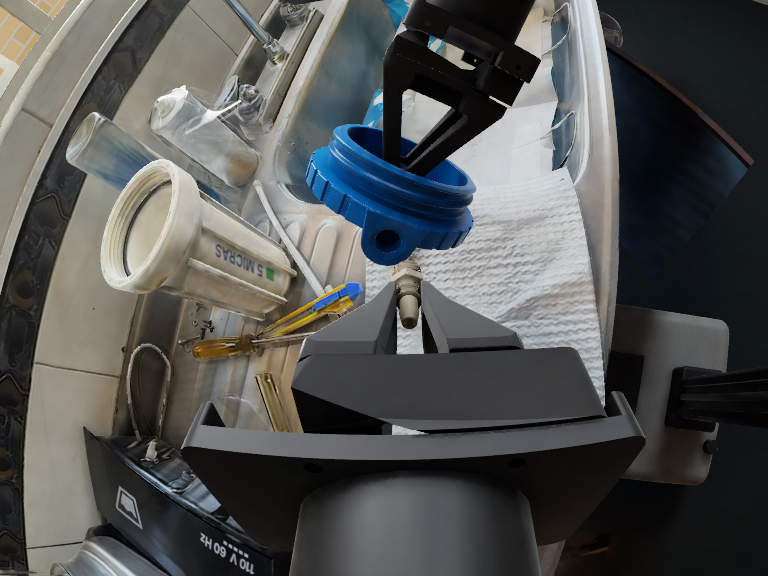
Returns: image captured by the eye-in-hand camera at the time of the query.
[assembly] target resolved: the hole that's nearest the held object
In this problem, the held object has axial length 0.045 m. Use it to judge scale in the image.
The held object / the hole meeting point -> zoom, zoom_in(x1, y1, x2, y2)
zoom_in(310, 190, 470, 350)
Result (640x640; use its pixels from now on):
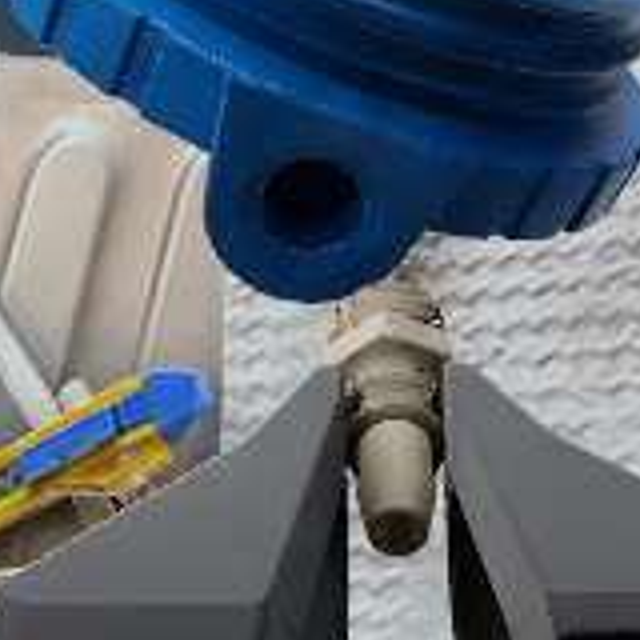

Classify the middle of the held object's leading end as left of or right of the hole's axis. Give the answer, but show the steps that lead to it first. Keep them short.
Leading end at (389, 329), hole at (311, 213)
Gap along the axis ≈ 17.8 mm
Pushed straight in, it lands at (382, 254)
Its miss has a component of 68.6 px right
Scale that way ≈ 7.74 px/mm
Offset = 68.6 / 7.74 = 8.9 mm
So: right

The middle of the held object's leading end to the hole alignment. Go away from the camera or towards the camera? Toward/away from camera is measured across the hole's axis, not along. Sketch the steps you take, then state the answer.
Leading end at (389, 329), hole at (311, 213)
Gap along the axis ≈ 17.8 mm
Pushed straight in, it lands at (382, 254)
Its miss has a component of 44.3 px away from the camera
Scale that way ≈ 6.7 px/mm
Offset = 44.3 / 6.7 = 6.6 mm
So: towards

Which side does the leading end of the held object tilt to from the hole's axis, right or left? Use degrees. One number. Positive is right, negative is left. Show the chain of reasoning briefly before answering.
Leading end at (389, 329)
30 mm back along its center line: (395, 456)
If it were straight, that would be at (403, 486)
The difference has a component of 7.3 px left
At about 9.58 px/mm, that's 7.3 / 9.58 = 0.8 mm
Its rear end leans asin(0.8 / 30) = 2° that way, so its leading end points right
So: 2

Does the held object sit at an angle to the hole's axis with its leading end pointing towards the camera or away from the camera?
away

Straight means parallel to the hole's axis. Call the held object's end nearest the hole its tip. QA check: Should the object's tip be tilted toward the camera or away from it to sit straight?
The tip should be tilted 8° toward the camera.

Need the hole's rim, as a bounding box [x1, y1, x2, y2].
[244, 154, 378, 271]

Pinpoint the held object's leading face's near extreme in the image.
(387, 278)

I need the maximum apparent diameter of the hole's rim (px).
134 px

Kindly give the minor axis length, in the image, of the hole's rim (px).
117 px

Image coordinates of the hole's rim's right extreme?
(378, 210)

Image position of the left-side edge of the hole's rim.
(244, 217)

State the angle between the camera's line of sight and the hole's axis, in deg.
29°

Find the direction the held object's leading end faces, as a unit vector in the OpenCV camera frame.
[0.03, -0.47, 0.88]

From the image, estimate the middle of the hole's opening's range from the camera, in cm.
19.8 cm

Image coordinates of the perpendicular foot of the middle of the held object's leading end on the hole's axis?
(312, 286)
